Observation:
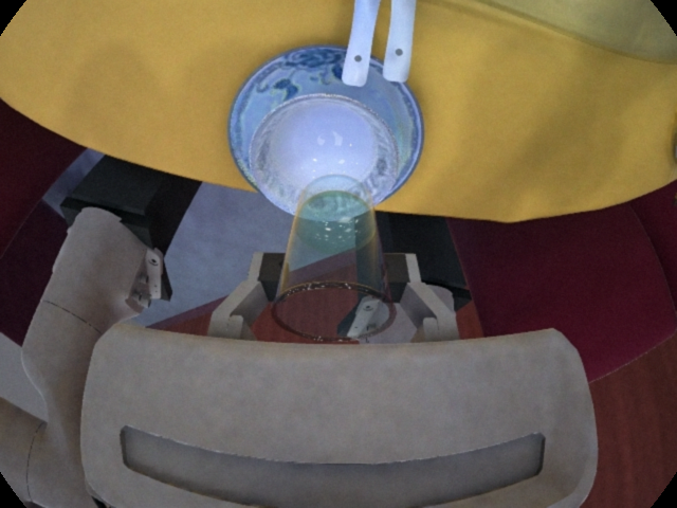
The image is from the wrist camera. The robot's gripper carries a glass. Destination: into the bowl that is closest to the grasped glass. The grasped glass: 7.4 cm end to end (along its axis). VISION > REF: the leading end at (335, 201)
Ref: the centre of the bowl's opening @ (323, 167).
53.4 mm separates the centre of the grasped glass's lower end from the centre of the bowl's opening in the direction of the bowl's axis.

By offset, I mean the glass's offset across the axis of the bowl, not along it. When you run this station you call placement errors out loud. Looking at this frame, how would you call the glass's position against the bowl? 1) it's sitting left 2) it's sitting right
2
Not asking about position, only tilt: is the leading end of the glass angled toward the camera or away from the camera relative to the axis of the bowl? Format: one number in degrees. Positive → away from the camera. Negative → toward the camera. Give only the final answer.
0
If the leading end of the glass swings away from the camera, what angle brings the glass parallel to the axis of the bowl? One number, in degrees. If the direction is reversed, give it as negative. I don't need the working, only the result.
0
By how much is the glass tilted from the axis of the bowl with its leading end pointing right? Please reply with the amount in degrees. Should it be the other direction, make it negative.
0
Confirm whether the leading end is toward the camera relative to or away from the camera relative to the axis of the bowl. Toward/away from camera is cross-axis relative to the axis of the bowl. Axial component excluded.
Toward
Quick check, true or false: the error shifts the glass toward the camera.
True
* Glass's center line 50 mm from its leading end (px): (334, 273)
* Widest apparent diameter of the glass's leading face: 69 px
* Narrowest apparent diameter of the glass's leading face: 53 px
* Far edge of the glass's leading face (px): (334, 226)
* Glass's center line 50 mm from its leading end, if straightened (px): (335, 273)
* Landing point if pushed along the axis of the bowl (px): (336, 154)
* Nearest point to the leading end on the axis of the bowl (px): (319, 215)
